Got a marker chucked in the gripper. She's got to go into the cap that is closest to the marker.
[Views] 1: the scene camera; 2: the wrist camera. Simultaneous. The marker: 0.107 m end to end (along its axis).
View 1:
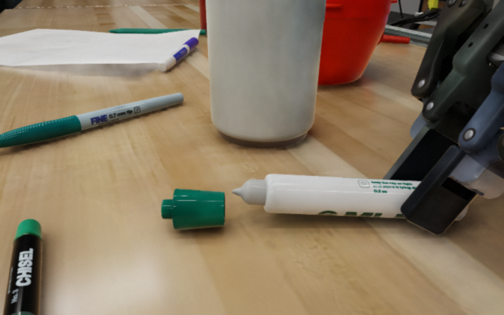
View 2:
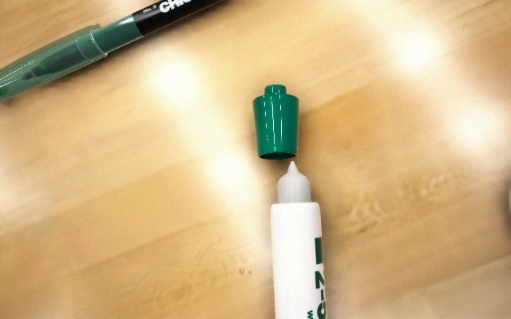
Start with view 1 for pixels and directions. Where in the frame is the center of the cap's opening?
x=224, y=208
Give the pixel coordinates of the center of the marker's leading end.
x=232, y=191
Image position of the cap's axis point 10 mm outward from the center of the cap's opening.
x=246, y=208
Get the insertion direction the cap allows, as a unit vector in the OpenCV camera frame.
[-1.00, 0.00, -0.04]
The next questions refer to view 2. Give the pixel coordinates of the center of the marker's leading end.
x=292, y=161
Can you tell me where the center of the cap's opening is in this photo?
x=277, y=156
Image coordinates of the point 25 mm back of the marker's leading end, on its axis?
x=296, y=231
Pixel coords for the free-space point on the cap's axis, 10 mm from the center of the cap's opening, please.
x=278, y=182
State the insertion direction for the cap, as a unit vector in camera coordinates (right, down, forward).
[-0.02, -0.98, 0.19]
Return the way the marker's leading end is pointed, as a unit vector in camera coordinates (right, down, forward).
[-0.04, -0.99, 0.13]
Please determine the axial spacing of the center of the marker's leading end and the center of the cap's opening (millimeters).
3
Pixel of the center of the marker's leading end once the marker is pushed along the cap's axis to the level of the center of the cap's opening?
x=291, y=152
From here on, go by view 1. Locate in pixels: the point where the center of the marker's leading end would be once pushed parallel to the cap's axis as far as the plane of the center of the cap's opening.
x=224, y=191
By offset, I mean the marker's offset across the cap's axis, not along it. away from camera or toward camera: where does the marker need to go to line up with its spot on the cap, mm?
toward camera, 2 mm
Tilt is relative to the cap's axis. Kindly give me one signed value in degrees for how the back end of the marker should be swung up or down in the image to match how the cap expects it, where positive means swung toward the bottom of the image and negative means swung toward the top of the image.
-3°
